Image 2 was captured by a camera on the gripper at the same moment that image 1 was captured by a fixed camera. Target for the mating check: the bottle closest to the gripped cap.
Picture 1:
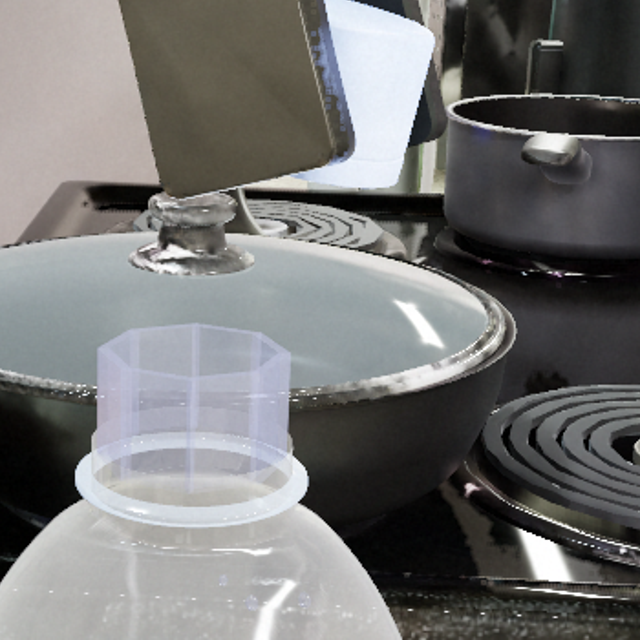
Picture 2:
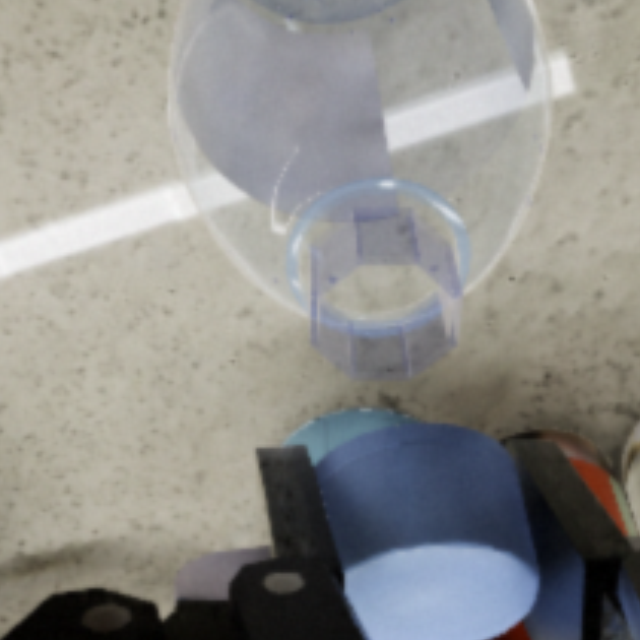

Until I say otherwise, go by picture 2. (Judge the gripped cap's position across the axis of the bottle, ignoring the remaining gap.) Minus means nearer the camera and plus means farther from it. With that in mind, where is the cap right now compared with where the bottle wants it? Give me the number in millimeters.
+10.1 mm
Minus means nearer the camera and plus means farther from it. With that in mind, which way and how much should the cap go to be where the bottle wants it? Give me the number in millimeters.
-10.1 mm
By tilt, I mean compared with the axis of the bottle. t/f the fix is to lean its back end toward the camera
true
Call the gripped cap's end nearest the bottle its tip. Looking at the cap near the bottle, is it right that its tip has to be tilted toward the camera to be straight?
No
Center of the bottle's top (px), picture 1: (194, 350)
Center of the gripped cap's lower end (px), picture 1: (278, 149)
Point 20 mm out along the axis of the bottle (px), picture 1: (197, 198)
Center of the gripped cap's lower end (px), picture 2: (409, 487)
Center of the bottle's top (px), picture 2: (385, 320)
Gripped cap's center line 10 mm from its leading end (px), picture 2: (419, 548)
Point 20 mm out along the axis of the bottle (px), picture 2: (395, 402)
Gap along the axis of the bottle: 26.8 mm
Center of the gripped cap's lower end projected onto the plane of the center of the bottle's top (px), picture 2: (394, 372)
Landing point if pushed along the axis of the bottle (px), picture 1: (271, 357)
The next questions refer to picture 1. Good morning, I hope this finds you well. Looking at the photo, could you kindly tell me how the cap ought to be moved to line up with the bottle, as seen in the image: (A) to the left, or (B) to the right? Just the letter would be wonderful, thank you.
A
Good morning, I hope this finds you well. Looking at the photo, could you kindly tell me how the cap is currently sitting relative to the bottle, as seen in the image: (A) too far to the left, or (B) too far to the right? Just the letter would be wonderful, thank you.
B
